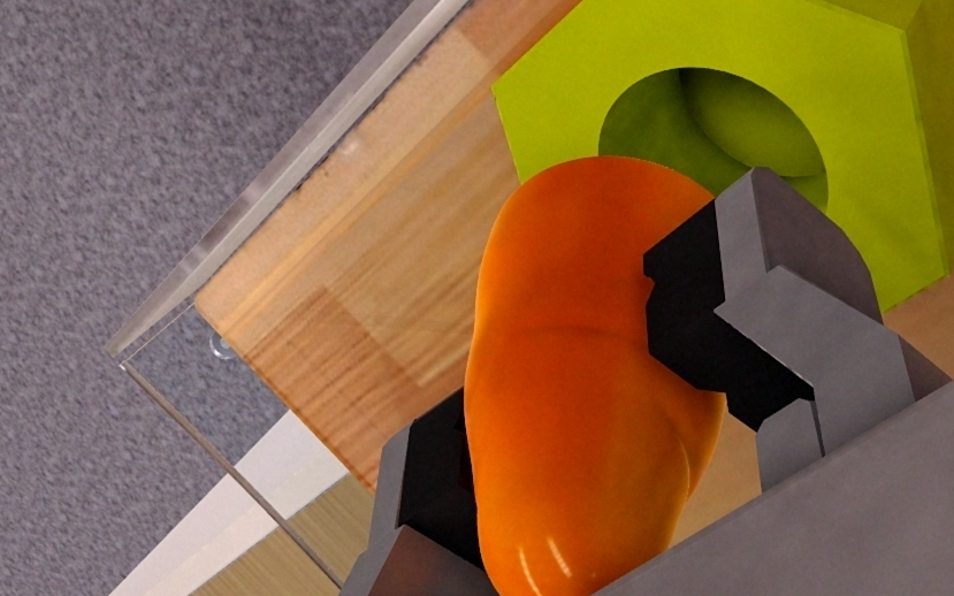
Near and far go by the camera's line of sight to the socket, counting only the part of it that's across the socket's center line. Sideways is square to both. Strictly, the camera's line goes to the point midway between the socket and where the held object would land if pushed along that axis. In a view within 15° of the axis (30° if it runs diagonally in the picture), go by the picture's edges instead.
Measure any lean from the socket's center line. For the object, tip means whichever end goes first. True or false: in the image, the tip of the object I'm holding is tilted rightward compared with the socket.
False
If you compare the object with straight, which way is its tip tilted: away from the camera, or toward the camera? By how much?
Away from the camera, 7 degrees
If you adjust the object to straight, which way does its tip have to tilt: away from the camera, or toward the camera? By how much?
Toward the camera, 7 degrees
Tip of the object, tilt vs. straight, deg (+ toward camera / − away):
-7°
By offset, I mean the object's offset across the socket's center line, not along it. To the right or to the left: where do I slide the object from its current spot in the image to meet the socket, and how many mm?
To the right, 2 mm
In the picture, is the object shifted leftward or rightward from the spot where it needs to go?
It's shifted leftward.
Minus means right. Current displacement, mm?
2 mm
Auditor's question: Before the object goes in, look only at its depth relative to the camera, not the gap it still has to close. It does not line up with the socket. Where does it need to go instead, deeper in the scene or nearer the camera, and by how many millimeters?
Deeper in the scene, 1 mm
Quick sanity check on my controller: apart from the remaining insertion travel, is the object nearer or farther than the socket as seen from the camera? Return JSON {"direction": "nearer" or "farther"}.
{"direction": "nearer"}
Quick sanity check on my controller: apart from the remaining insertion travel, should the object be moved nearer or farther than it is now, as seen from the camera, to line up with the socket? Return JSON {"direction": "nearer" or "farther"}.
{"direction": "farther"}
